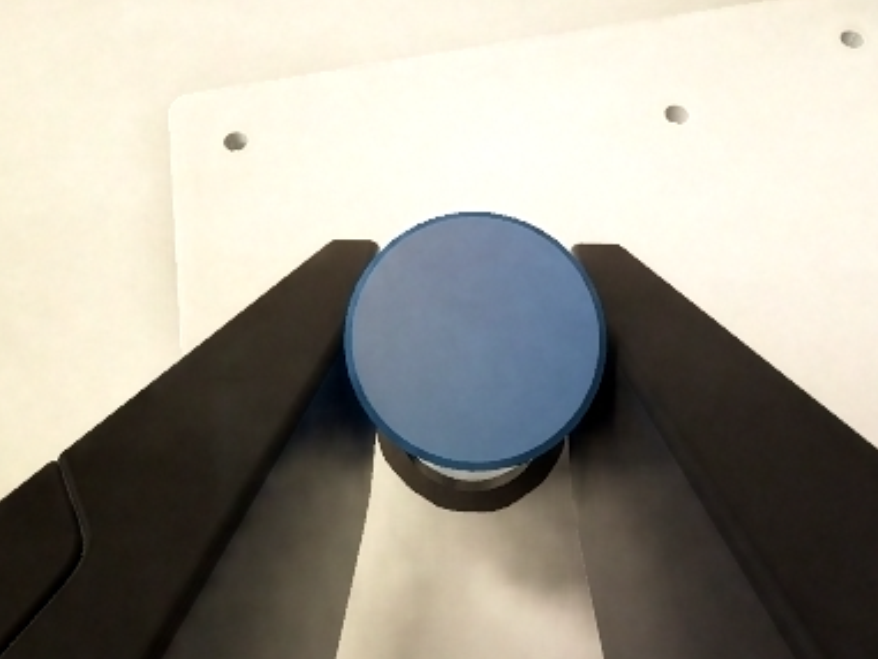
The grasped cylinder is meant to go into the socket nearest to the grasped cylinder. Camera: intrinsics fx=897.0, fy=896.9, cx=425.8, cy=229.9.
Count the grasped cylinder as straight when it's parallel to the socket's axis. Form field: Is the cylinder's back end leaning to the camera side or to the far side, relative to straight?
The back end leans 14° to the camera side.
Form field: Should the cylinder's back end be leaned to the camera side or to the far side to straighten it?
The back end should be leaned 14° to the far side.
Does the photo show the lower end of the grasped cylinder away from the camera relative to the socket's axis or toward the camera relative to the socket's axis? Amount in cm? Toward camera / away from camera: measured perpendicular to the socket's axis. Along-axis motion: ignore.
away, 0.01 cm
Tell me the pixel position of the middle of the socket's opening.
(470, 416)
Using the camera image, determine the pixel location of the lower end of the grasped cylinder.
(471, 407)
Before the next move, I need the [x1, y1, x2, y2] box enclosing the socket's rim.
[397, 348, 544, 491]
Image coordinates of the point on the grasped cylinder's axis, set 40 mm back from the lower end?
(473, 356)
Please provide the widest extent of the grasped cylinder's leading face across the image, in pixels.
144 px
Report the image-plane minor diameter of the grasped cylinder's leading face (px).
141 px
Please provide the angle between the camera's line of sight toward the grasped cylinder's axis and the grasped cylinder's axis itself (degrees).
5°
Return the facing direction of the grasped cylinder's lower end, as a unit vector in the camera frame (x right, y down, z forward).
[0.04, 0.28, 0.96]
